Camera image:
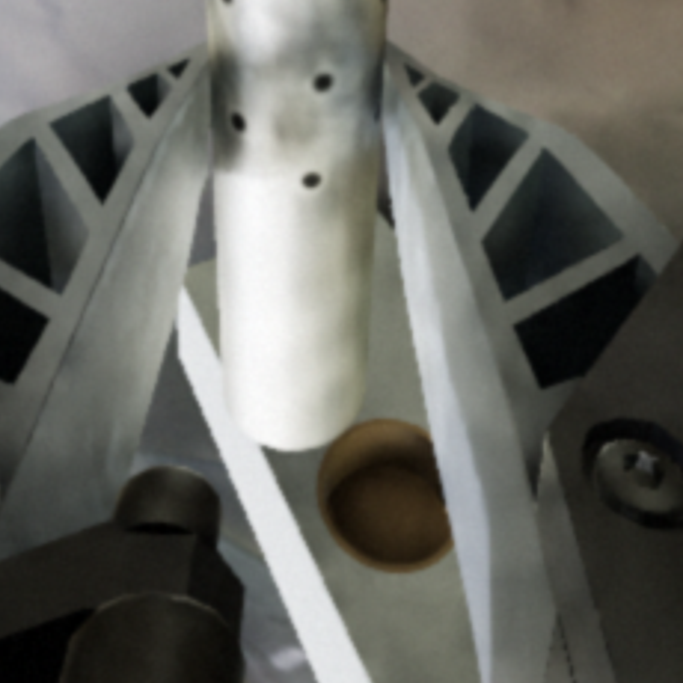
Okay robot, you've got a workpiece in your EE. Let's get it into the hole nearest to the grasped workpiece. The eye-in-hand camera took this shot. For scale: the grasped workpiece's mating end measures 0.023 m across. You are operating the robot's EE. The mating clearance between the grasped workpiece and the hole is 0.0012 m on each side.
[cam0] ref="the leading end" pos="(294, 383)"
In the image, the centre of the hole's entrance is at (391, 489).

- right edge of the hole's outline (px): (460, 499)
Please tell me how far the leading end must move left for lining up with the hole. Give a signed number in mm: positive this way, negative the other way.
-18.1
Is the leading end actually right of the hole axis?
no
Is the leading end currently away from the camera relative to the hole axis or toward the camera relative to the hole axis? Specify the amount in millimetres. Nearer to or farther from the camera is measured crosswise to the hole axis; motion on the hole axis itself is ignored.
6.7 mm toward
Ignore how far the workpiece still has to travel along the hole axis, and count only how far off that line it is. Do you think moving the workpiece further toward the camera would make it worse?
Yes
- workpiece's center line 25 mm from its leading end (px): (295, 266)
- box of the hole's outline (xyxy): [323, 424, 460, 565]
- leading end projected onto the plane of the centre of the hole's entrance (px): (289, 514)
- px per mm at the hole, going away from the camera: 5.5
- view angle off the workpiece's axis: 38.1 degrees
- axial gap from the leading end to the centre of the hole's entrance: 35.2 mm
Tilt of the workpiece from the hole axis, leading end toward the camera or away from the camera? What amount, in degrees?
1.6 degrees toward
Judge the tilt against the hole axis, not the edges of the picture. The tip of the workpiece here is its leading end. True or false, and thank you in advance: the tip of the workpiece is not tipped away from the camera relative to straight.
True
